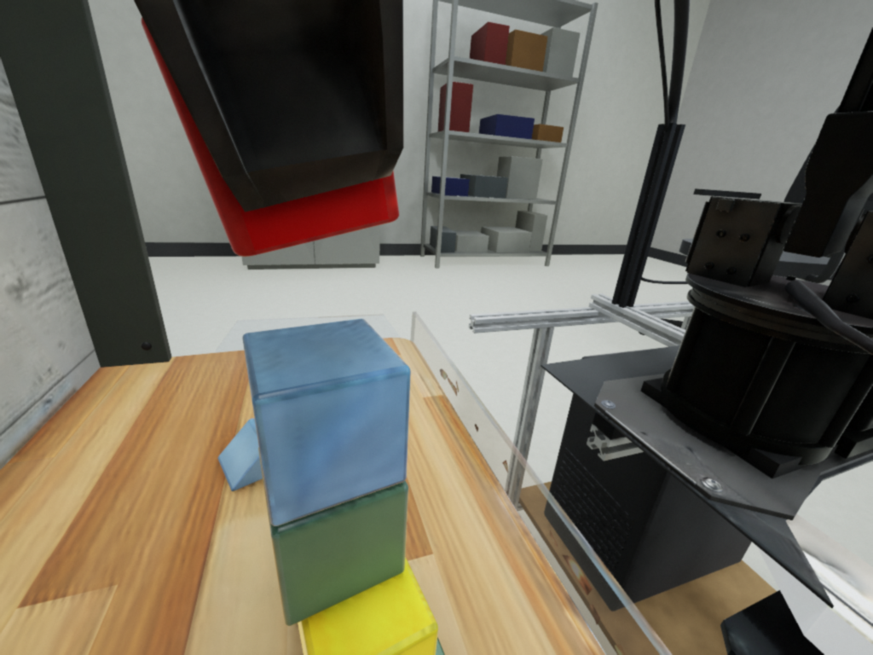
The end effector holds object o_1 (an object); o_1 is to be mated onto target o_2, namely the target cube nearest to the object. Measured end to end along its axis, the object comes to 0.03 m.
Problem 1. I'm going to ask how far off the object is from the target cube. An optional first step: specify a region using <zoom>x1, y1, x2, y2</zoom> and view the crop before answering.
<zoom>190, 180, 500, 490</zoom>
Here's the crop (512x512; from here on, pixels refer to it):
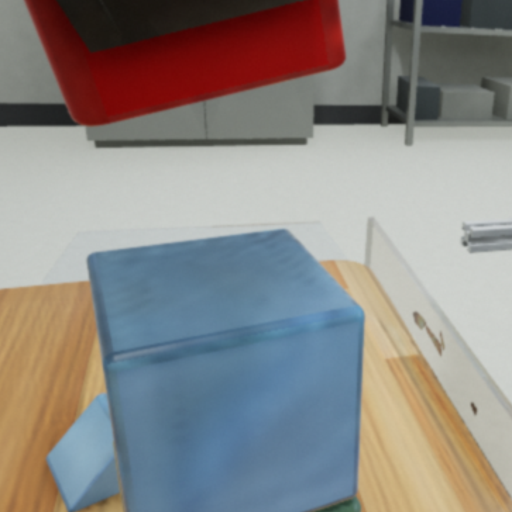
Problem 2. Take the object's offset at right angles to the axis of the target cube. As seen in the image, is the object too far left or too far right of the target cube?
Too far left
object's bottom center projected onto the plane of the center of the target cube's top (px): [208, 257]
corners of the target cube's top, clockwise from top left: [83, 249], [289, 224], [369, 309], [100, 363]
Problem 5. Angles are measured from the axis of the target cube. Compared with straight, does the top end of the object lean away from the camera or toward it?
toward
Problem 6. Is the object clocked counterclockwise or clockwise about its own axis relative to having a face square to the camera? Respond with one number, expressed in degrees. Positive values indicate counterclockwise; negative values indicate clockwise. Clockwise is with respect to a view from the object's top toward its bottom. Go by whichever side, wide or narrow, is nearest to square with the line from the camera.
+8
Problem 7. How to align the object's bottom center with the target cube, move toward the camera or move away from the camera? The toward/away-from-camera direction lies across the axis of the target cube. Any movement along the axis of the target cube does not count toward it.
toward
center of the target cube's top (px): [217, 277]
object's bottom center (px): [196, 64]
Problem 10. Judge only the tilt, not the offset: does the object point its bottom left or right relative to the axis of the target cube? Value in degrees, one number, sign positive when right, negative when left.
+11
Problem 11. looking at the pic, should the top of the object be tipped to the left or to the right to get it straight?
right
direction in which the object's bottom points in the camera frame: [0.08, 0.83, 0.55]
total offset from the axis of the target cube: 6.7 mm
